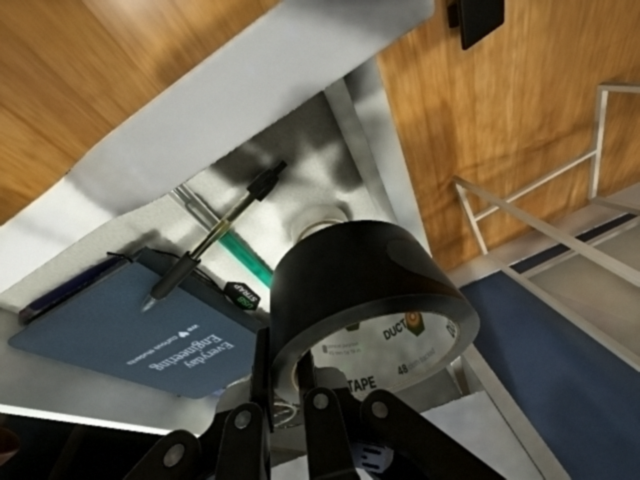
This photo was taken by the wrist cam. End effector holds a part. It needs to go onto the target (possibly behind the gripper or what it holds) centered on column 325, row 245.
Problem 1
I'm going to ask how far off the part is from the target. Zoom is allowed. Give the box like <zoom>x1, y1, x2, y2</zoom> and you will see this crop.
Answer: <zoom>150, 160, 420, 430</zoom>
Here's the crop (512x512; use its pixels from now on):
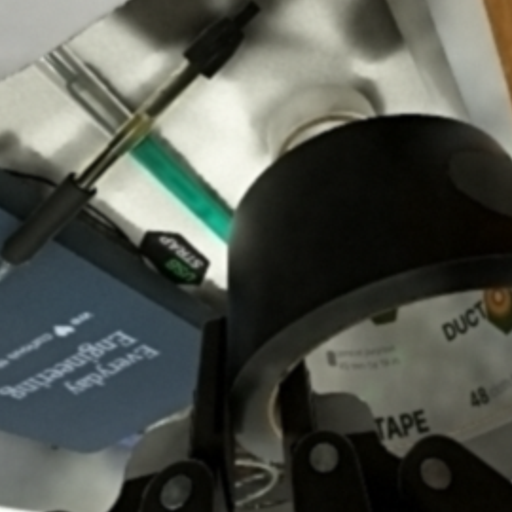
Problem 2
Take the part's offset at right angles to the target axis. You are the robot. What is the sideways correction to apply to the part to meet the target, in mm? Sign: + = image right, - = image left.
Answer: -7 mm
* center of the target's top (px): (332, 162)
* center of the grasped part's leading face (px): (376, 233)
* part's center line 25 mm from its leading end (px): (399, 299)
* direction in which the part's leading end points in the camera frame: [-0.17, -0.62, 0.77]
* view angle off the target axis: 41°
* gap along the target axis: 39 mm
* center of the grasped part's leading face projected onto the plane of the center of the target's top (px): (349, 160)
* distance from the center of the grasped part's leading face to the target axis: 7 mm
